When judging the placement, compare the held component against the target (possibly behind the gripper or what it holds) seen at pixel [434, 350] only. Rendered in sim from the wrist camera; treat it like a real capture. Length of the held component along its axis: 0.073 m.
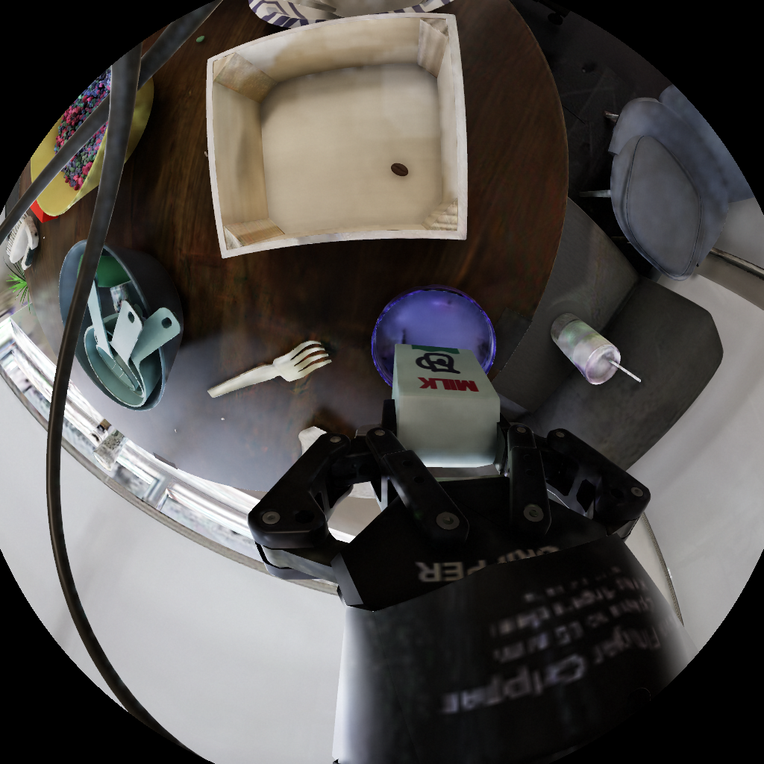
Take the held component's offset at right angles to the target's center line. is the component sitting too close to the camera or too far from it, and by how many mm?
too far from the camera, 7.3 mm
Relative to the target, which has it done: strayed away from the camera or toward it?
away
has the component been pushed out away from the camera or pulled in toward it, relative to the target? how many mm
pushed out away from the camera, 7.3 mm
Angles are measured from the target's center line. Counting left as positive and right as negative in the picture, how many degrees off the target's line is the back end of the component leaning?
-4°
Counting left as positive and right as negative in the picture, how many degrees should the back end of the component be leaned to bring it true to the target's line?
4°
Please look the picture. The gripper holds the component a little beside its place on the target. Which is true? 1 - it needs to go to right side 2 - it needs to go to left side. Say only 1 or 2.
1
